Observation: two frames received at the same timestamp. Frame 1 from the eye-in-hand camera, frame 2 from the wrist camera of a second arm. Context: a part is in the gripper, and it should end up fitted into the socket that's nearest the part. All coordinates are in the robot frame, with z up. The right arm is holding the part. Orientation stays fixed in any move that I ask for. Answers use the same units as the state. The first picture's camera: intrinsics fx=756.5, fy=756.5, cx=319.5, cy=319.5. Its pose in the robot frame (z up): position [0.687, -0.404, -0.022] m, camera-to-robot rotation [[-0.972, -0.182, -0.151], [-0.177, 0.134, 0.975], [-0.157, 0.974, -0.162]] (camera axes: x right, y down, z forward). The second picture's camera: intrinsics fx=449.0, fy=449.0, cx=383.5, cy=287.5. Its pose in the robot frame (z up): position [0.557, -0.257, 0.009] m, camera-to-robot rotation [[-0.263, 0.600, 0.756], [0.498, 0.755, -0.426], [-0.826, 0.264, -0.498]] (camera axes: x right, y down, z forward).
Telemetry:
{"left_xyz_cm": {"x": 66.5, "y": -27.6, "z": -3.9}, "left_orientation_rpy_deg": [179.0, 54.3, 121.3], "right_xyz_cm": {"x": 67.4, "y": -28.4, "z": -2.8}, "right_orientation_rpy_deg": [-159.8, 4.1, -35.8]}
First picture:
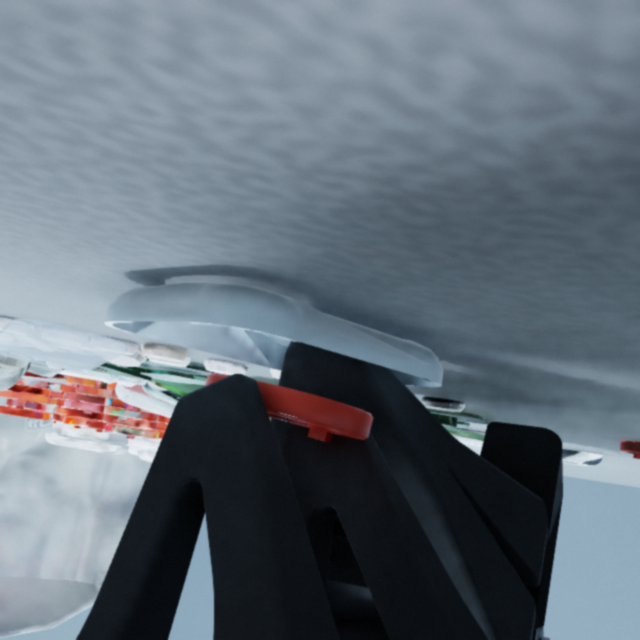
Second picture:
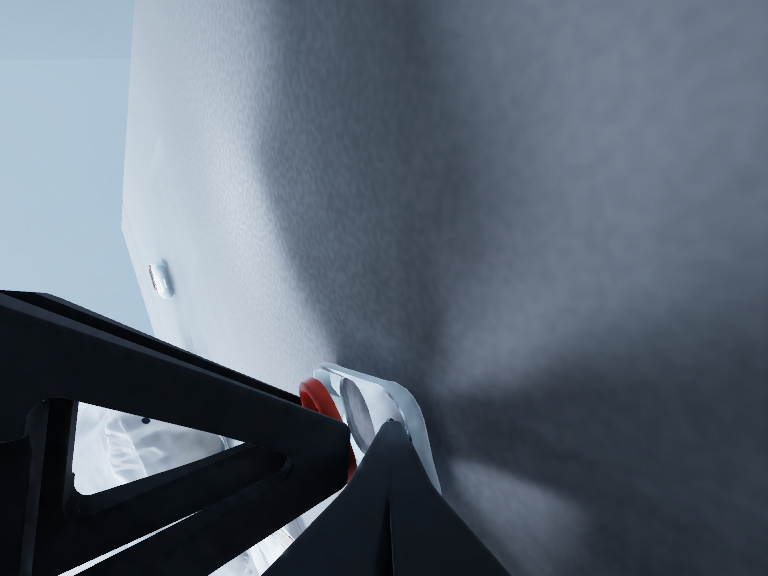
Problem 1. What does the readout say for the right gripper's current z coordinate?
-2.8
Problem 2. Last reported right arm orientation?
[-159.8, 4.1, -35.8]
